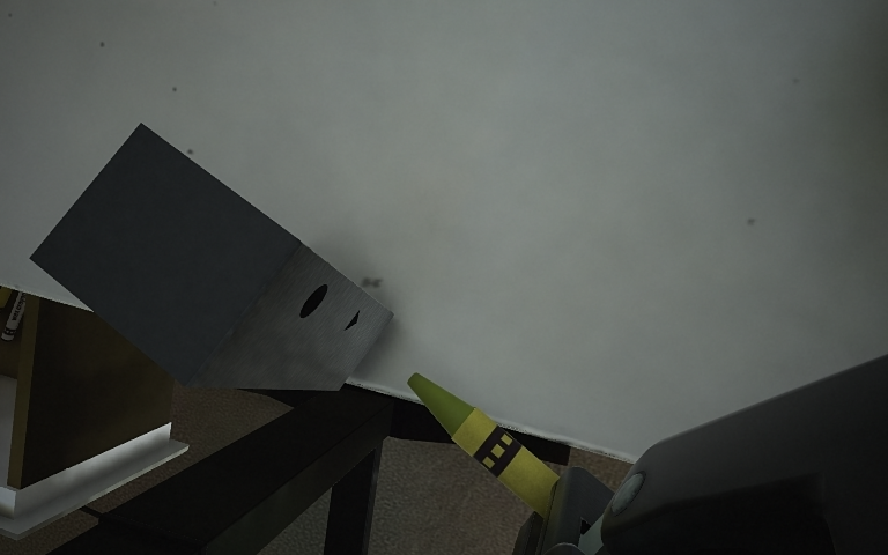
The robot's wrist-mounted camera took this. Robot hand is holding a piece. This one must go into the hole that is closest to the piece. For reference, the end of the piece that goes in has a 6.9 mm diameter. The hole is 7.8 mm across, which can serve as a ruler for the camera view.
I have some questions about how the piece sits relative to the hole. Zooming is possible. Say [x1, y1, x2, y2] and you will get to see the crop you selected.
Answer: [250, 210, 570, 530]
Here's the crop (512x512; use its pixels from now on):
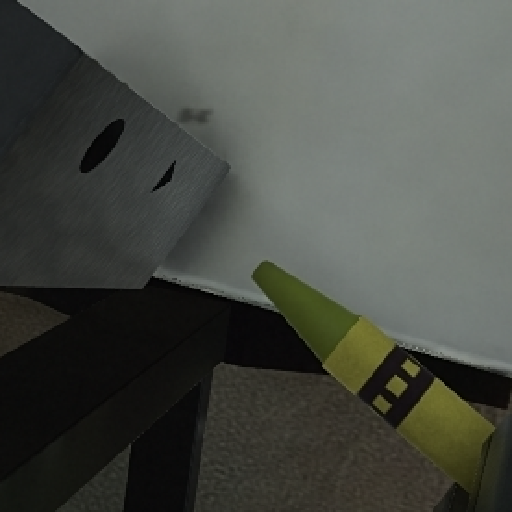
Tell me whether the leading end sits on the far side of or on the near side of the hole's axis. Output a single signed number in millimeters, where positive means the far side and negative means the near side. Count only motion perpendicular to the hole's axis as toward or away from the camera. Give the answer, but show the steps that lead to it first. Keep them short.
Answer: Leading end at (258, 267), hole at (102, 145)
Gap along the axis ≈ 22.4 mm
Pushed straight in, it lands at (118, 161)
Its miss has a component of 22.5 px to the far side
Scale that way ≈ 2.41 px/mm
Offset = 22.5 / 2.41 = 9.3 mm
Final answer: +9.3
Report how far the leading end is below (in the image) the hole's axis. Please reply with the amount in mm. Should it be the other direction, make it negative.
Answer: +0.4
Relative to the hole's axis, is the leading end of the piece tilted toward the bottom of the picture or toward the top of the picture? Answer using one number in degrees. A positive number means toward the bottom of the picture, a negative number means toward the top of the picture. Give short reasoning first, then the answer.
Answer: Leading end at (258, 267)
30 mm back along its center line: (449, 432)
If it were straight, that would be at (458, 420)
The difference has a component of 15.0 px toward the bottom of the picture
At about 8.6 px/mm, that's 15.0 / 8.6 = 1.7 mm
Its tail end leans asin(1.7 / 30) = 3° that way, so its leading end points toward the top of the picture
Final answer: -3
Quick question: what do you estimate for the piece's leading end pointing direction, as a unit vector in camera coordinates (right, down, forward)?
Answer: [-0.76, -0.61, 0.20]
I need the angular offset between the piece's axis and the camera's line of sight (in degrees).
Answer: 82
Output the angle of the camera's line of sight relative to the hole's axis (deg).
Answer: 72
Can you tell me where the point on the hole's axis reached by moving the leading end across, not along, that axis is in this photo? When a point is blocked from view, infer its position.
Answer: (252, 259)
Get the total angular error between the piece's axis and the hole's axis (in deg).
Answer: 4
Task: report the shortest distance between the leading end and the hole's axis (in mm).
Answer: 9.3
